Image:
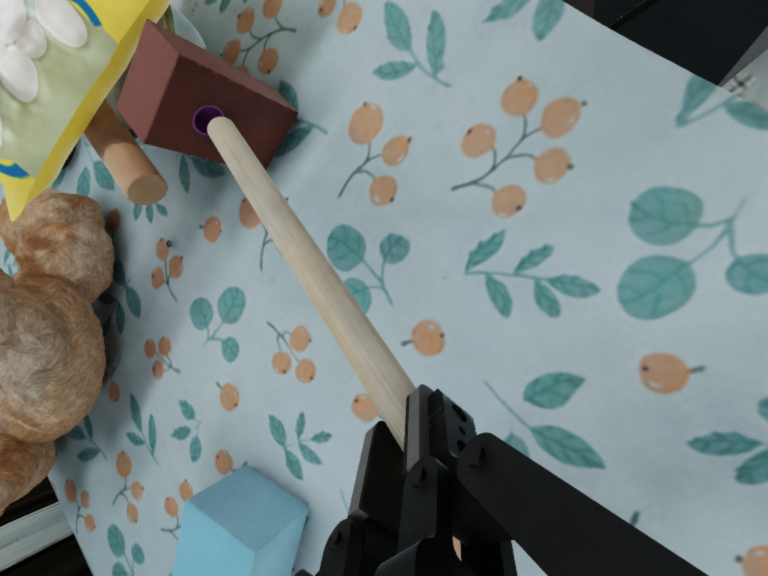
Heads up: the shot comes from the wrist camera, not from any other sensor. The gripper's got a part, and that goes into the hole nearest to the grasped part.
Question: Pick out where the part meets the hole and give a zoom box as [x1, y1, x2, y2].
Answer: [160, 60, 300, 200]
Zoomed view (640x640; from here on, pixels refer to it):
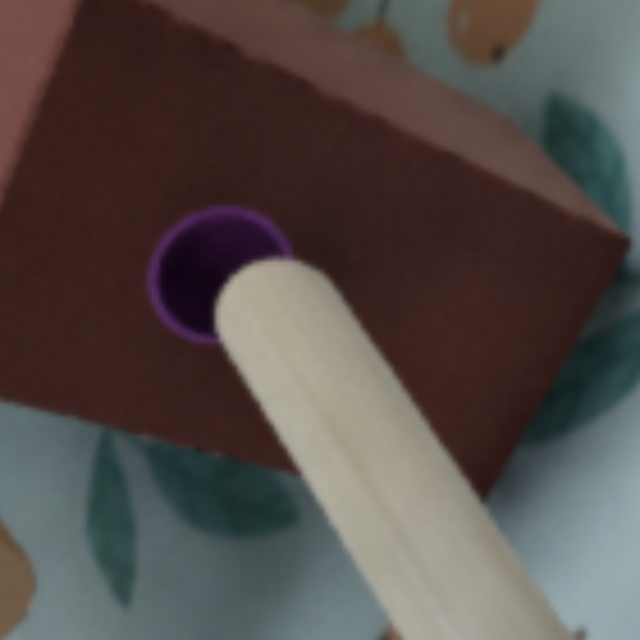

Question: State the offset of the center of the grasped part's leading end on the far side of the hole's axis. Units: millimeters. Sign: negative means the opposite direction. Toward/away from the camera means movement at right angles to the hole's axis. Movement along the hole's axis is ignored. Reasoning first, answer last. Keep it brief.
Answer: Leading end at (279, 315), hole at (223, 277)
Gap along the axis ≈ 19.1 mm
Pushed straight in, it lands at (210, 236)
Its miss has a component of 40.7 px toward the camera
Scale that way ≈ 6.54 px/mm
Offset = 40.7 / 6.54 = 6.2 mm
Answer: -6.2

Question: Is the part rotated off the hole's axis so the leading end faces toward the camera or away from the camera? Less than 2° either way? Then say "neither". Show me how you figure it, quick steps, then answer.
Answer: Leading end at (279, 315)
50 mm back along its center line: (416, 526)
If it were straight, that would be at (477, 543)
The difference has a component of 46.7 px toward the camera
At about 5.73 px/mm, that's 46.7 / 5.73 = 8.2 mm
Its back end leans asin(8.2 / 50) = 9° that way, so its leading end points away from the camera
Answer: Away

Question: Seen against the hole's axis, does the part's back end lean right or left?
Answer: Left

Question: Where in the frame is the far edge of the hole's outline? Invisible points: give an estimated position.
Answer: (261, 321)

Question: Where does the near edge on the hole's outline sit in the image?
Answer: (182, 230)

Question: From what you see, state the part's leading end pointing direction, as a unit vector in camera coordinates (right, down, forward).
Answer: [-0.54, -0.72, 0.44]
